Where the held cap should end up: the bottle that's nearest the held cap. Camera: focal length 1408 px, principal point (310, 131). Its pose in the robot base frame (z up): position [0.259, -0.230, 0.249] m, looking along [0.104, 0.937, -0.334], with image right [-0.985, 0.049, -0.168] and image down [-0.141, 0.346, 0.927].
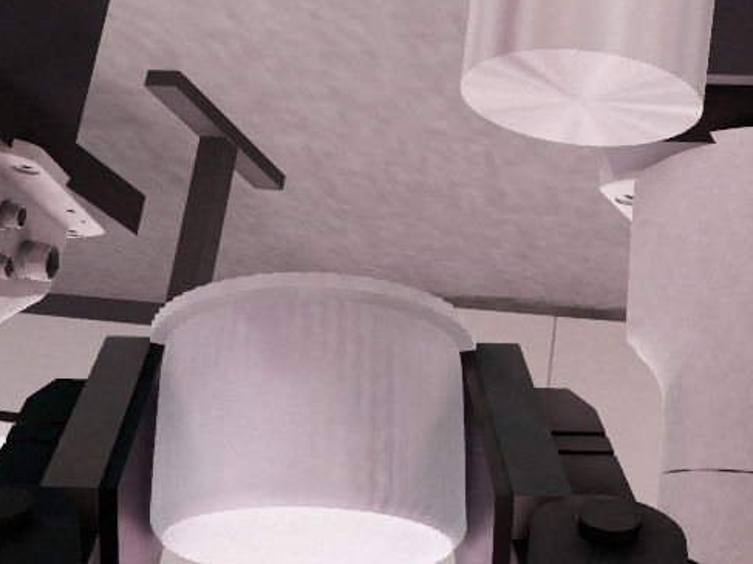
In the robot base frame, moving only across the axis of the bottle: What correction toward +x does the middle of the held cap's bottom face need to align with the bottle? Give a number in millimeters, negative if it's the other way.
-24.8

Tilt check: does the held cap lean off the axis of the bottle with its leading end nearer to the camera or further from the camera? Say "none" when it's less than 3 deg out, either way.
further

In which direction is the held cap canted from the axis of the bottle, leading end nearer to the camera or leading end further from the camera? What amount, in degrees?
further, 10 deg

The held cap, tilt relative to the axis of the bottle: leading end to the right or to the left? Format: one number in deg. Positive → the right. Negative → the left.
-8

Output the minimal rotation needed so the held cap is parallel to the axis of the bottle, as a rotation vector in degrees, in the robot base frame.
[-10, 8, 0]

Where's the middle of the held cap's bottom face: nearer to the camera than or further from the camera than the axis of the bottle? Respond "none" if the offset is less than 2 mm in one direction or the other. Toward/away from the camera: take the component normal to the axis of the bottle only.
further

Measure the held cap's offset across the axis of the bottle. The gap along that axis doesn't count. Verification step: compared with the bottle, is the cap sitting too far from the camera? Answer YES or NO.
YES

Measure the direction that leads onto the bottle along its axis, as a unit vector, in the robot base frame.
[0.00, 0.00, -1.00]
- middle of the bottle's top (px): (579, 102)
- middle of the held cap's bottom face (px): (313, 337)
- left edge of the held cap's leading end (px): (152, 334)
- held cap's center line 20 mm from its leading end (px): (307, 525)
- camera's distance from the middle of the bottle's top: 15.6 cm
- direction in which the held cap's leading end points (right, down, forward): [0.03, -0.87, 0.50]
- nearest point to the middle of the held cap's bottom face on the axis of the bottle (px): (549, 364)
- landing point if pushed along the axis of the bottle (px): (355, 89)
